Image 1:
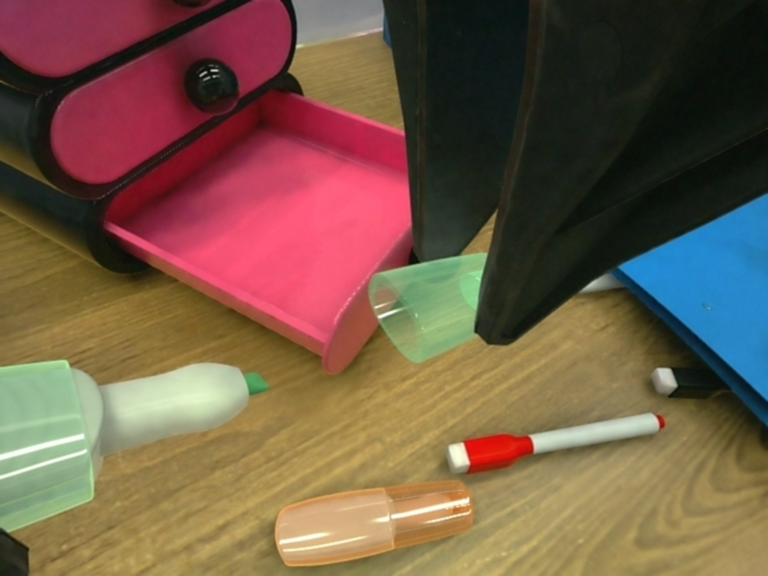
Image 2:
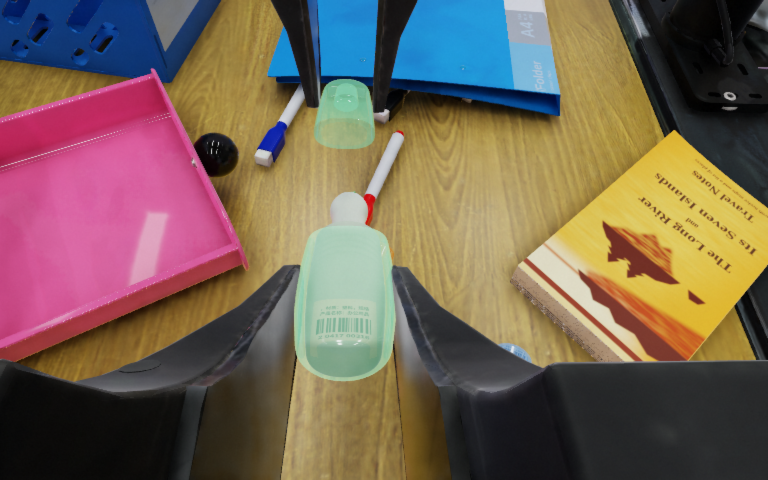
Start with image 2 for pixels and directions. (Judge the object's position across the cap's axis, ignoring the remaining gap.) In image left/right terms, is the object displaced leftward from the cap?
No
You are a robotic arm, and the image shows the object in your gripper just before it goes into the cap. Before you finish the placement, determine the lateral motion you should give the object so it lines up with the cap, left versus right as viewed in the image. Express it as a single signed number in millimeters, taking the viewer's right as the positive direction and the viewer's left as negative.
-3 mm
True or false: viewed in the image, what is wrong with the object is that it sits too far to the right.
True
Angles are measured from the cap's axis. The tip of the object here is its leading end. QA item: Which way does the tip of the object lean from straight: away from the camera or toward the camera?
The tip leans 10.3° away from the camera.
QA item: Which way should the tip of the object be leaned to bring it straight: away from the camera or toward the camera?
The tip should be leaned 10.3° toward the camera.
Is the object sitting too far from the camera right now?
Yes
